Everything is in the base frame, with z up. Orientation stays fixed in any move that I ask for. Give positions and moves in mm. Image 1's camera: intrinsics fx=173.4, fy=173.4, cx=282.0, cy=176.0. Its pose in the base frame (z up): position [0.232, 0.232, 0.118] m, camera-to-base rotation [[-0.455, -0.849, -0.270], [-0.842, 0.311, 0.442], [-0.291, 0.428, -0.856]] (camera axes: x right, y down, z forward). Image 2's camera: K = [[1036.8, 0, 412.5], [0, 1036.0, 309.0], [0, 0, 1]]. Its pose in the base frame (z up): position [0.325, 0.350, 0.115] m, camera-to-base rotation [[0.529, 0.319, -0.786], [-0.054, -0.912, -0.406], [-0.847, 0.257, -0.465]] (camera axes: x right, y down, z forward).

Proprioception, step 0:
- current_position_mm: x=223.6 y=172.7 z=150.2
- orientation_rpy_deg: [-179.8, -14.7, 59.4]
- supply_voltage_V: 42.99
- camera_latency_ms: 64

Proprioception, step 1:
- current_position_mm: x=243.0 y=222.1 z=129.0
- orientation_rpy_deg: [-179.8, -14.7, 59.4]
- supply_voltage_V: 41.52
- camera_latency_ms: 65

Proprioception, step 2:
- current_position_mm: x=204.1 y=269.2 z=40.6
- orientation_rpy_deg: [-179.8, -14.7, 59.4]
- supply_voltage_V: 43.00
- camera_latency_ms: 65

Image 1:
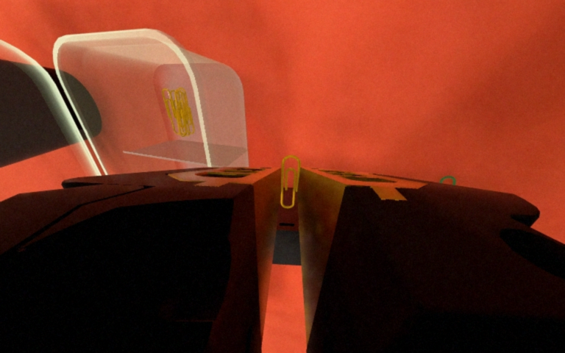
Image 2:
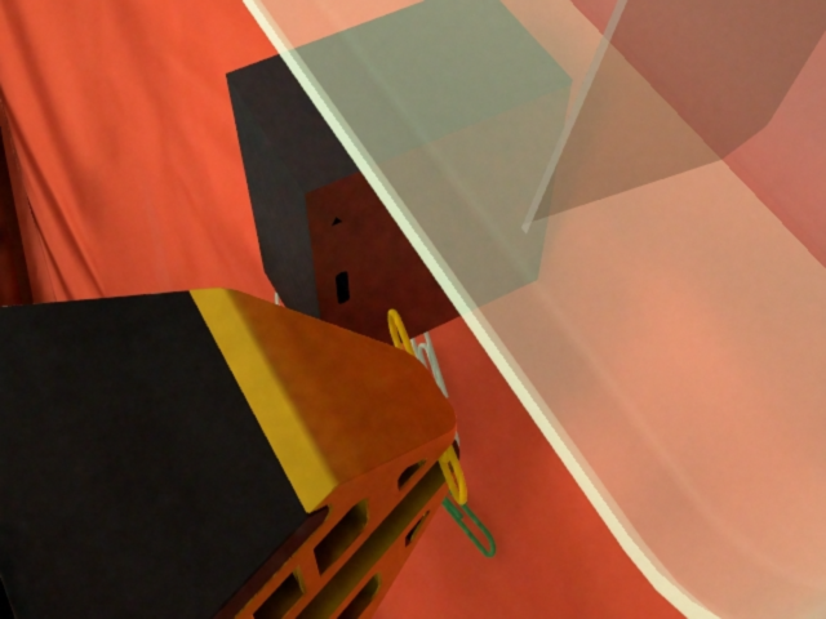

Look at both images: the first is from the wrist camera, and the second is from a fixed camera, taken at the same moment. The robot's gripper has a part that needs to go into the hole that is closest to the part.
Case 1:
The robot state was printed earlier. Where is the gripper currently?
x=204.1 y=269.2 z=40.6

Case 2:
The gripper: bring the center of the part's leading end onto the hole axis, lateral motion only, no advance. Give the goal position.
x=203.5 y=268.2 z=44.9

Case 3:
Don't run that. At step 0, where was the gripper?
x=223.6 y=172.7 z=150.2

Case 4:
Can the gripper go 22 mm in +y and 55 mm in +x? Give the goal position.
x=259.1 y=291.2 z=40.6
